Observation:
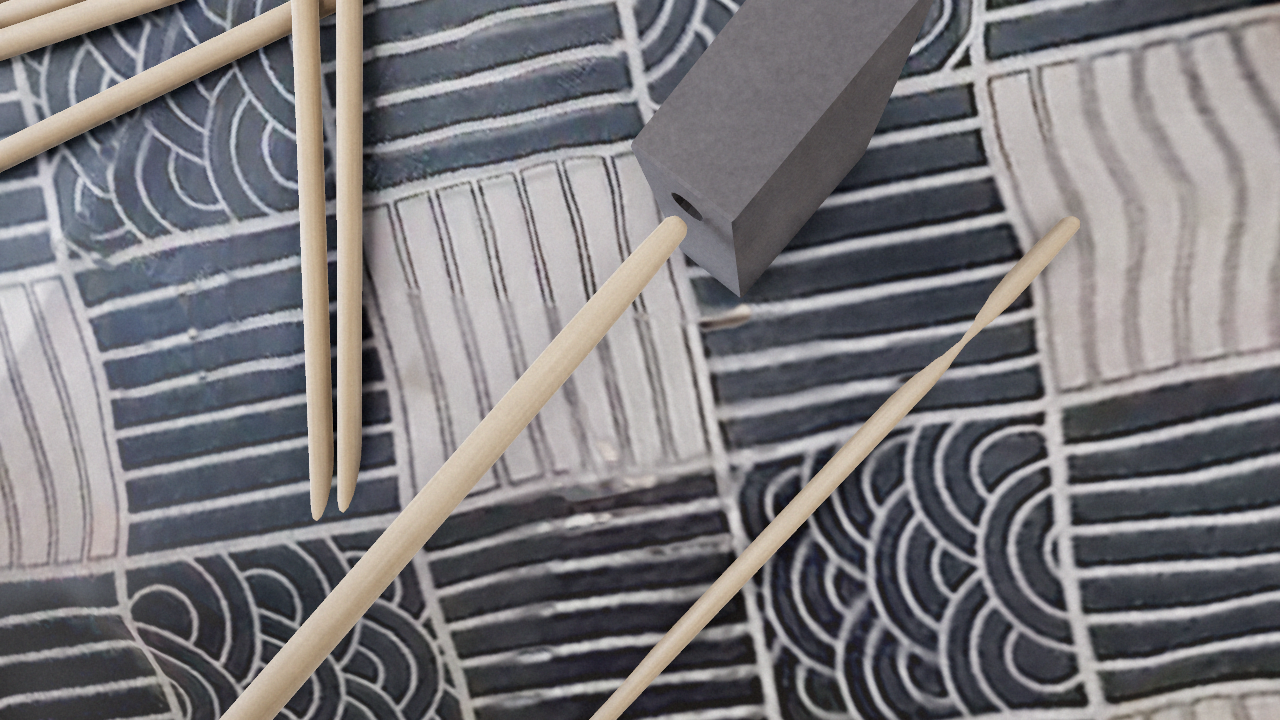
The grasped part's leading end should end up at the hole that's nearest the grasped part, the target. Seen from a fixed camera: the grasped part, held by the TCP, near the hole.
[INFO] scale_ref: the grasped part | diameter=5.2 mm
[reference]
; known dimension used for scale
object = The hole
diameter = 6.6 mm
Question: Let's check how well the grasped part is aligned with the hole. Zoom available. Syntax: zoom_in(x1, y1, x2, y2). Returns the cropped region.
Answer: zoom_in(560, 110, 770, 320)
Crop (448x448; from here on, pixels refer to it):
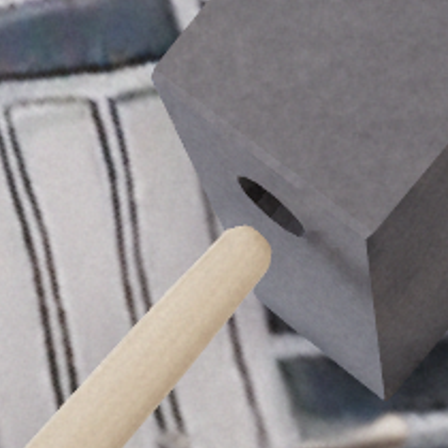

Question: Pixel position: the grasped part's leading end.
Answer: (256, 240)

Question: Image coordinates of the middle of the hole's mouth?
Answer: (271, 207)

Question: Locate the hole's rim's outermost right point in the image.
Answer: (306, 237)

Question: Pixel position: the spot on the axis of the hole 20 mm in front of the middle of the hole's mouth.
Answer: (95, 421)

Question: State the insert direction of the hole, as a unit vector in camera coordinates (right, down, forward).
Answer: [0.64, -0.76, -0.08]

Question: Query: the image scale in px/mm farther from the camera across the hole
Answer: 2.9

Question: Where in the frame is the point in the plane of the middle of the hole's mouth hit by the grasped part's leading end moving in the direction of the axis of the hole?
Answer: (282, 208)

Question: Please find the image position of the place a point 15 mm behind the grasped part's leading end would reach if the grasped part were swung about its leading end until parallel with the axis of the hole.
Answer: (120, 404)

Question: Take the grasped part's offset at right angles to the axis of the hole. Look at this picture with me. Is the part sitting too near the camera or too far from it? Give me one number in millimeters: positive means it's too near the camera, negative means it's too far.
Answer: +2.1 mm

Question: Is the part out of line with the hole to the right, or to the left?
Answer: right

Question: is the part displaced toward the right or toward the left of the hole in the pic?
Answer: toward the right

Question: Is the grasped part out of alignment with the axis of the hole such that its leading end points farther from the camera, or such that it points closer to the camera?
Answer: Farther

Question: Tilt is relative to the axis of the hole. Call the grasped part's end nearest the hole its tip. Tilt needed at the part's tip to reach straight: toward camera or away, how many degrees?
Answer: Toward, 11°
